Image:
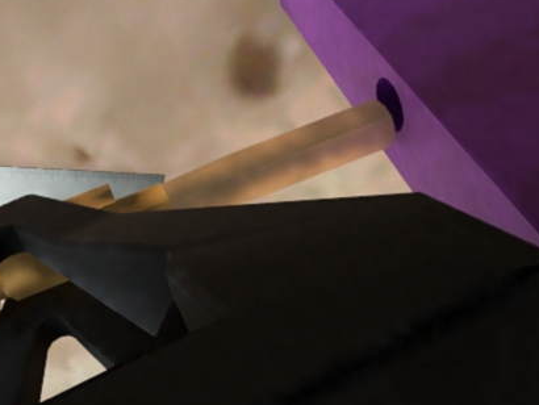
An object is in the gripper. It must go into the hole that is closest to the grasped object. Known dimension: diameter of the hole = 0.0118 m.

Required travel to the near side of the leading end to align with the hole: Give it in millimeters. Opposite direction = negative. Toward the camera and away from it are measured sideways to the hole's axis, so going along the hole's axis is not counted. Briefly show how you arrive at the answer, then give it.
Leading end at (376,124), hole at (389,105)
Gap along the axis ≈ 3.4 mm
Pushed straight in, it lands at (393,118)
Its miss has a component of 0.1 px to the far side
Scale that way ≈ 1.89 px/mm
Offset = 0.1 / 1.89 = 0.1 mm
=> 0.1
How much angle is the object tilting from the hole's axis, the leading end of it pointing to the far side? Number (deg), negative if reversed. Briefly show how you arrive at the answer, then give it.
If it were straight, the object would be seen about 72° from end-on
It's seen about 57° from end-on
Its back end leans 72 - 57 = 15° to the near side, so its leading end points to the far side
=> 15
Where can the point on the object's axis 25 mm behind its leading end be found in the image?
(268,166)
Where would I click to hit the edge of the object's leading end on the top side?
(368,100)
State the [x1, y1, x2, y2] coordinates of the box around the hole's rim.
[376, 77, 403, 132]
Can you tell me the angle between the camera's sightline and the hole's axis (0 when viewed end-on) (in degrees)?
70 degrees
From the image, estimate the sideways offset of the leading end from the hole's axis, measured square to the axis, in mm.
2.9 mm
